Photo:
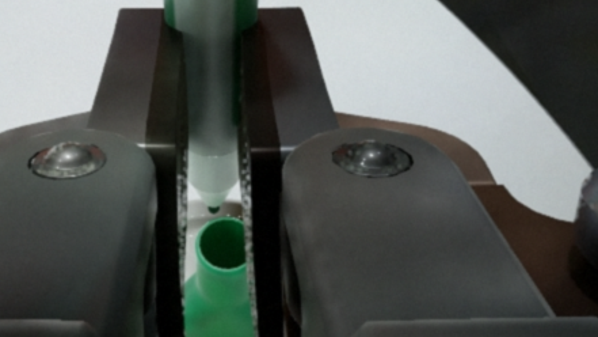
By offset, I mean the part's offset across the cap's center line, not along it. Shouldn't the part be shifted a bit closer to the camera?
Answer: No

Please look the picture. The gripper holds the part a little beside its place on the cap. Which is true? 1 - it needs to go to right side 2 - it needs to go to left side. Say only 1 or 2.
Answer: 1
